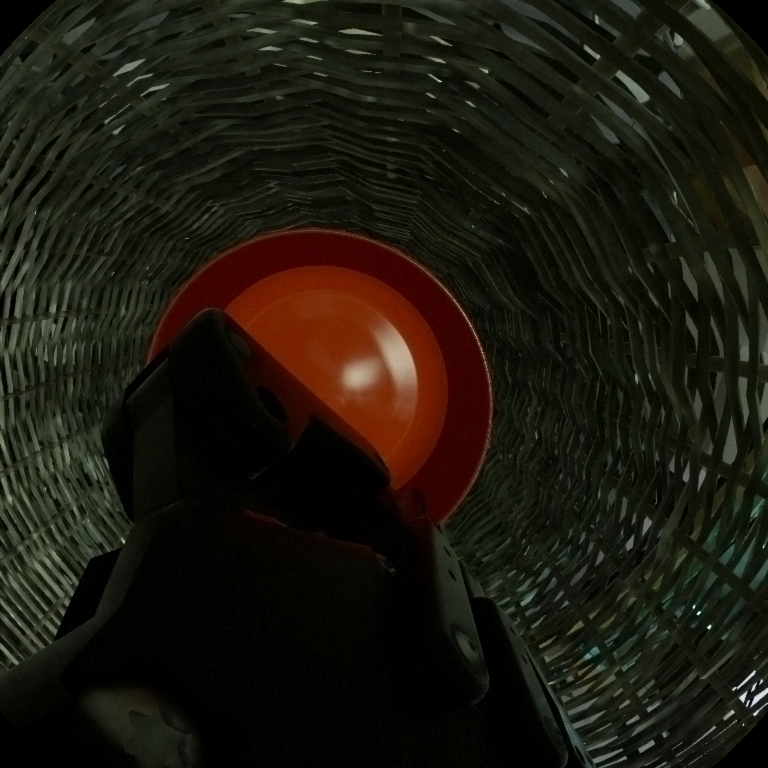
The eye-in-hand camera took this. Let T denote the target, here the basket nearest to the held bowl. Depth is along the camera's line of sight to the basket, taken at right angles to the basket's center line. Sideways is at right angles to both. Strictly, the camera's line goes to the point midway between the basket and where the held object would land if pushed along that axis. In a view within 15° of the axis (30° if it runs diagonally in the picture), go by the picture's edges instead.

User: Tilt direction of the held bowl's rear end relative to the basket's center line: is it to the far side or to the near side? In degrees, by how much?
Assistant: Near side, 5°
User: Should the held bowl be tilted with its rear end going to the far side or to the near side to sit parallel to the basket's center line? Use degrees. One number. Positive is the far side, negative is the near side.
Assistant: 5
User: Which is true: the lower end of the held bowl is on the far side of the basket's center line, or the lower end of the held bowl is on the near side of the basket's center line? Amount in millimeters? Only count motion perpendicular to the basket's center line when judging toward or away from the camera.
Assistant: Near side, 21.1 mm
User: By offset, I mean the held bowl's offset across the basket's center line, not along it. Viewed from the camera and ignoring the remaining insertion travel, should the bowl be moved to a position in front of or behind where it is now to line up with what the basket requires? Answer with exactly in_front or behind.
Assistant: behind
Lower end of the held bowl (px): (321, 391)
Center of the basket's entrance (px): (313, 411)
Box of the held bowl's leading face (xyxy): [221, 283, 427, 486]
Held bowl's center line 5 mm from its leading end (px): (320, 394)
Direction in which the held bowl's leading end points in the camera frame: [-0.07, -0.21, 0.98]
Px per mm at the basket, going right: 1.9
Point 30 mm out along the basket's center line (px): (304, 437)
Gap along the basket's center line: 25.9 mm
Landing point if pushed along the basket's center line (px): (327, 375)
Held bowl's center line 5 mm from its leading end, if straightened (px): (319, 395)
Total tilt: 5°
